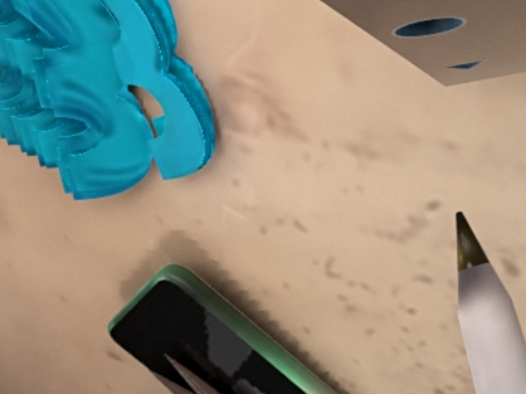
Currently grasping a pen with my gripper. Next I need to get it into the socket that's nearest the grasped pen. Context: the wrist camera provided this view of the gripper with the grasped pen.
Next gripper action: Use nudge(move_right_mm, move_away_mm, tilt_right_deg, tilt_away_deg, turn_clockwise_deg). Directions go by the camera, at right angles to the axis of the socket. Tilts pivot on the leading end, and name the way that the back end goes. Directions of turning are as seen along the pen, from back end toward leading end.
nudge(0.1, -1.6, -6, 9, 0)
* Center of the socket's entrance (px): (429, 27)
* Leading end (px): (458, 212)
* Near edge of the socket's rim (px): (427, 19)
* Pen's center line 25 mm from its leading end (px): (498, 353)
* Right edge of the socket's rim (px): (464, 21)
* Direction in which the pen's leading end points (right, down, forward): [-0.27, -0.96, 0.08]
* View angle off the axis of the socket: 78 deg
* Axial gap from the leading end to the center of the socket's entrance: 31.2 mm
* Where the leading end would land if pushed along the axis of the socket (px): (428, 29)
